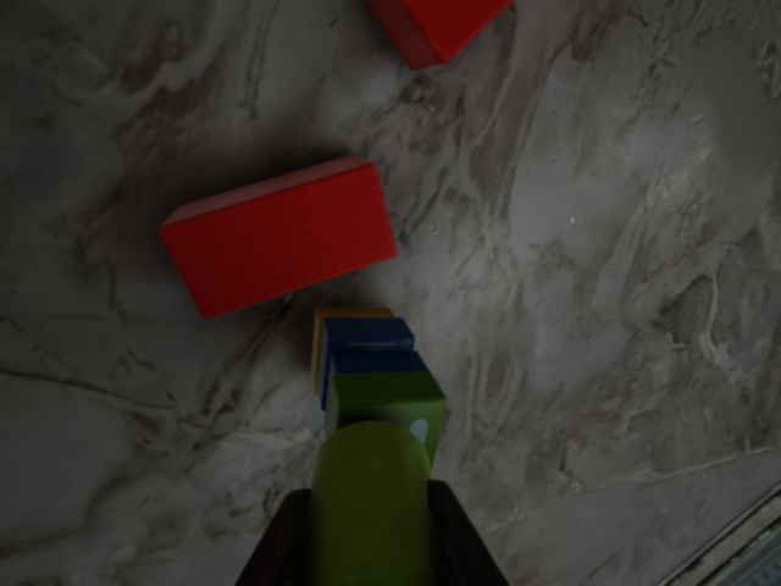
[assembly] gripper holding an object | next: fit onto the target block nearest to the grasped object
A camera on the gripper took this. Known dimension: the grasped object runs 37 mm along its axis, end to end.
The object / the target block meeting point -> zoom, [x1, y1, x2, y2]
[220, 286, 520, 586]
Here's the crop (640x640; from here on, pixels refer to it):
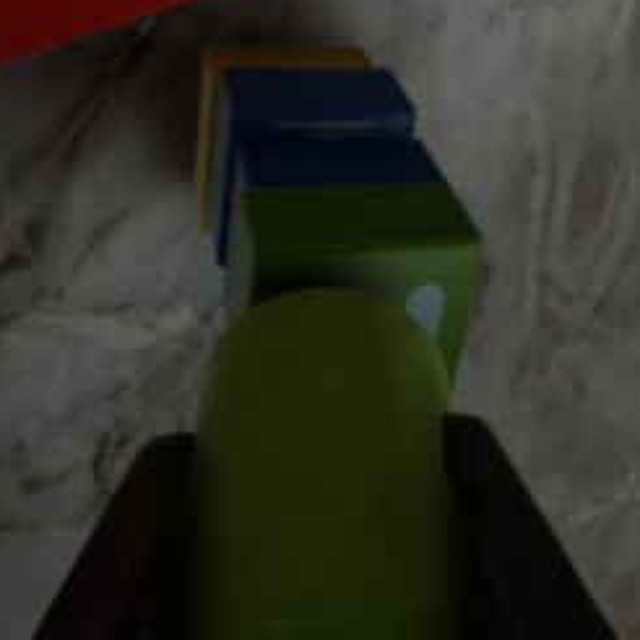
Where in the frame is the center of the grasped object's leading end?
(324, 382)
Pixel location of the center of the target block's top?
(361, 342)
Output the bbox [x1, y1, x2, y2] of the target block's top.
[237, 238, 487, 445]
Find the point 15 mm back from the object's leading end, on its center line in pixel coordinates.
(326, 490)
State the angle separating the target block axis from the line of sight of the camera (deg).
44
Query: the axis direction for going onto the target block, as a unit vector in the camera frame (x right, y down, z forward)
[-0.25, -0.37, 0.89]
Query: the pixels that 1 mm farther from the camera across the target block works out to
6.2
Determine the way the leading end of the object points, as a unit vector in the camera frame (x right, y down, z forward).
[-0.05, -0.37, 0.93]
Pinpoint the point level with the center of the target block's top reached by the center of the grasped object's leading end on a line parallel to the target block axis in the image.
(314, 351)
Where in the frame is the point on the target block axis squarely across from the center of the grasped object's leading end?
(372, 372)
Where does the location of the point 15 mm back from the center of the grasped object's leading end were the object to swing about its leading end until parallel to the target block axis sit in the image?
(355, 488)
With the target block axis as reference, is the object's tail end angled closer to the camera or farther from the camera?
Closer
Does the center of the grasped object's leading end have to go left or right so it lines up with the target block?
Right
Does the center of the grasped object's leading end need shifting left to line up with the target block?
No
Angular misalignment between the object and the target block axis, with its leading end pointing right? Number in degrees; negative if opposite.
11
